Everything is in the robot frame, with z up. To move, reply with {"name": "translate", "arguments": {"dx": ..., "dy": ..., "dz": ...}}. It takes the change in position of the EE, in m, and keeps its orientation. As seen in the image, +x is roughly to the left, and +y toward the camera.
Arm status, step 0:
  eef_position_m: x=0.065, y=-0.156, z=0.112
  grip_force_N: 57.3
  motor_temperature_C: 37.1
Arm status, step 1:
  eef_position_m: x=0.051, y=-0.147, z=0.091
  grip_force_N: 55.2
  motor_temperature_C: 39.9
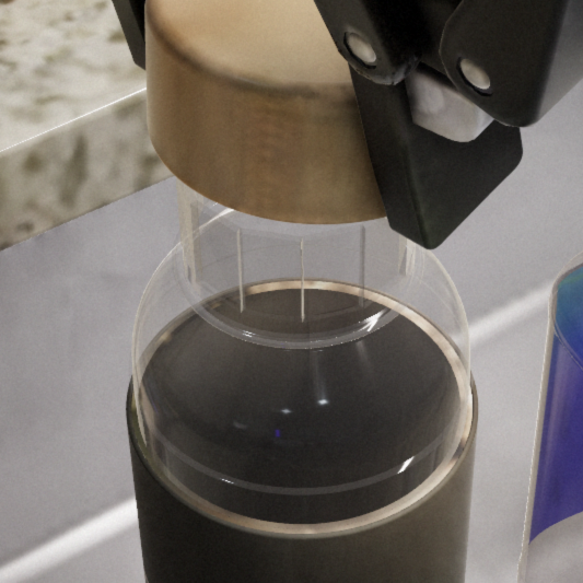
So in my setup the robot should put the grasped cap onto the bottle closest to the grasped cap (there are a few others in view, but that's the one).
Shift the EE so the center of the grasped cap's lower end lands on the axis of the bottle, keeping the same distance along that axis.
{"name": "translate", "arguments": {"dx": 0.006, "dy": -0.033, "dz": 0.000}}
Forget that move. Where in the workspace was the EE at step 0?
x=0.065, y=-0.156, z=0.112
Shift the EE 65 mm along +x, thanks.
{"name": "translate", "arguments": {"dx": 0.065, "dy": 0.000, "dz": 0.000}}
